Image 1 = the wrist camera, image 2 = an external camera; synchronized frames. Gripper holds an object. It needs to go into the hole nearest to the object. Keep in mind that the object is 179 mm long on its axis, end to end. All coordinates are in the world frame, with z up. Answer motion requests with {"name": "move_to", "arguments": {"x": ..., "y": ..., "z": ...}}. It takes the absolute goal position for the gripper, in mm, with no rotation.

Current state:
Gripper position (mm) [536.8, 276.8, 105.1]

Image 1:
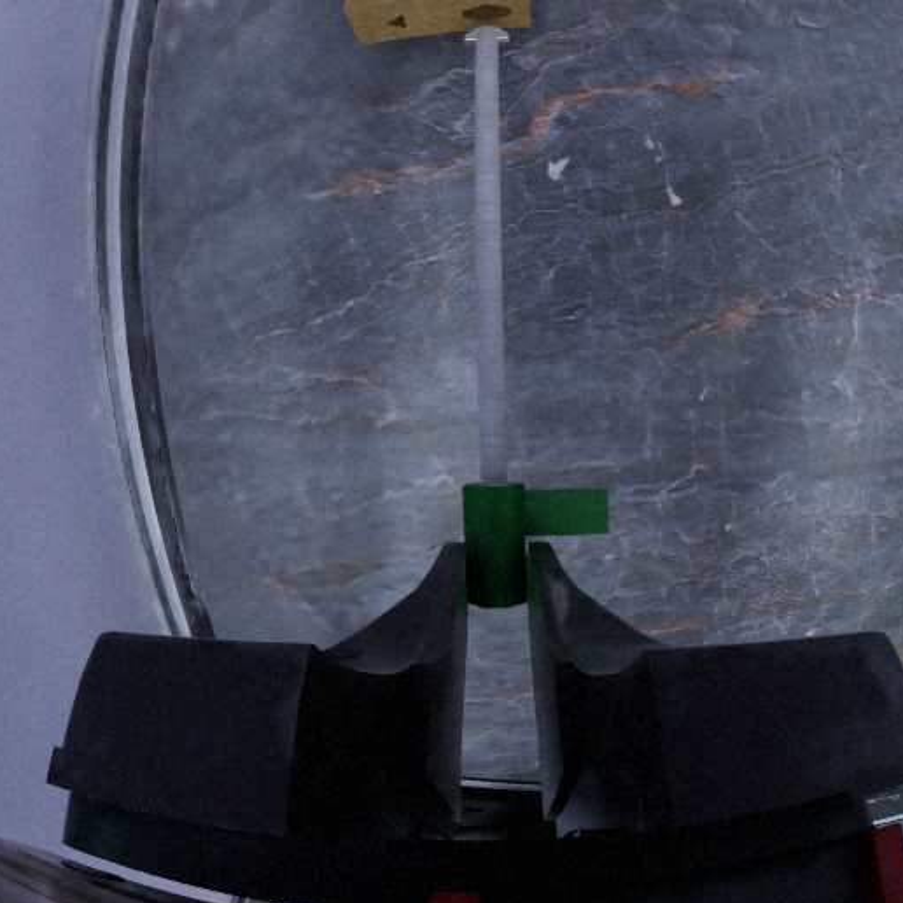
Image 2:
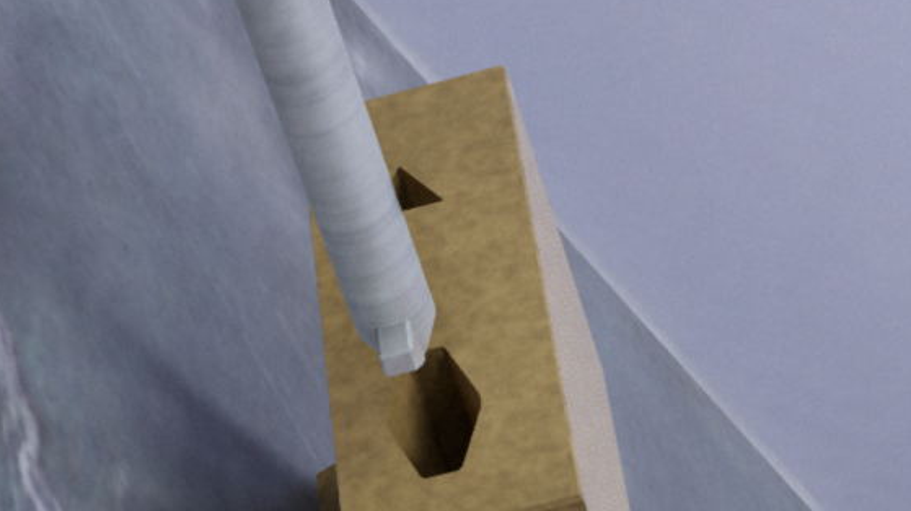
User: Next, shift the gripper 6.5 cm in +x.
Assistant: {"name": "move_to", "arguments": {"x": 601.8, "y": 276.8, "z": 105.1}}
